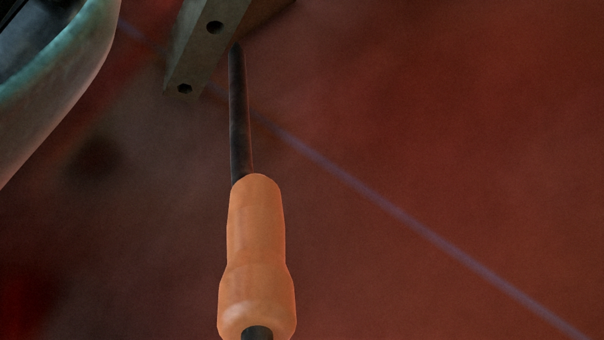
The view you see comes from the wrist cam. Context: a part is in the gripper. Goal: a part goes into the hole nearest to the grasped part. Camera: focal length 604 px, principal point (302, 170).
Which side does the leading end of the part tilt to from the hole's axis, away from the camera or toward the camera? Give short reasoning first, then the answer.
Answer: If it were straight, the part would be seen about 45° from end-on
It's seen about 26° from end-on
Its rear end leans 45 - 26 = 19° toward the camera, so its leading end points away from the camera
Answer: Away
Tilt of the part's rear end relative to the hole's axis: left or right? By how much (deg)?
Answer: Right, 1 degree
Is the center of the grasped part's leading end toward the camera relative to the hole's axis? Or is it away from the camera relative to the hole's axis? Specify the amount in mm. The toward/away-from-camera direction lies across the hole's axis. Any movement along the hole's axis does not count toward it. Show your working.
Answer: Leading end at (236, 44), hole at (215, 27)
Gap along the axis ≈ 4.4 mm
Pushed straight in, it lands at (236, 35)
Its miss has a component of 5.9 px away from the camera
Scale that way ≈ 2.19 px/mm
Offset = 5.9 / 2.19 = 2.7 mm
Answer: Away, 2.7 mm
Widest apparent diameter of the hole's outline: 19 px
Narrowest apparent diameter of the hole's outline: 14 px
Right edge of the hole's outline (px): (225, 28)
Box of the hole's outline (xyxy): [206, 20, 224, 34]
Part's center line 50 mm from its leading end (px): (237, 127)
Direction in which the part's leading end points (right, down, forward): [-0.09, -0.62, 0.78]
